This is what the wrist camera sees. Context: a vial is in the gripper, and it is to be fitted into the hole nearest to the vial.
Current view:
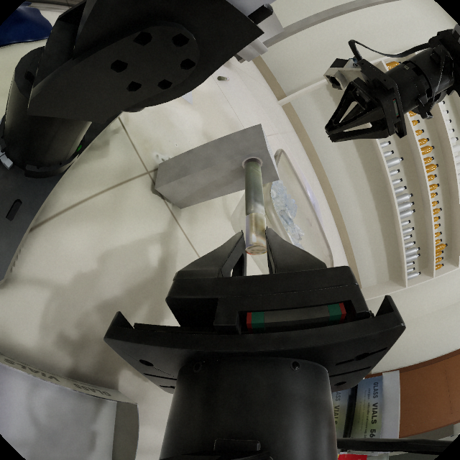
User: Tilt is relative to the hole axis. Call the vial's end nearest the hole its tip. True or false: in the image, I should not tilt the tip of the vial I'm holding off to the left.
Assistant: False

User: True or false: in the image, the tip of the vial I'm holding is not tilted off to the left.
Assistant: True

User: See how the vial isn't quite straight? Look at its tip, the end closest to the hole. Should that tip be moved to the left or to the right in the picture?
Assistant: Left

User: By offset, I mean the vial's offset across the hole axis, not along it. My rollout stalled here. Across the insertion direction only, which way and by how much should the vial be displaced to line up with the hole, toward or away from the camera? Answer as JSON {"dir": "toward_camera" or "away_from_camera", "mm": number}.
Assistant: {"dir": "toward_camera", "mm": 2}

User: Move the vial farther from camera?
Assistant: No

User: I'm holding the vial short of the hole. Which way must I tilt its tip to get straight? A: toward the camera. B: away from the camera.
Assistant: A

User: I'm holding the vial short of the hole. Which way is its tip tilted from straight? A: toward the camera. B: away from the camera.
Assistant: B

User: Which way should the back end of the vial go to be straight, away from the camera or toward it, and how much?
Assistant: Away from the camera, 6 degrees.
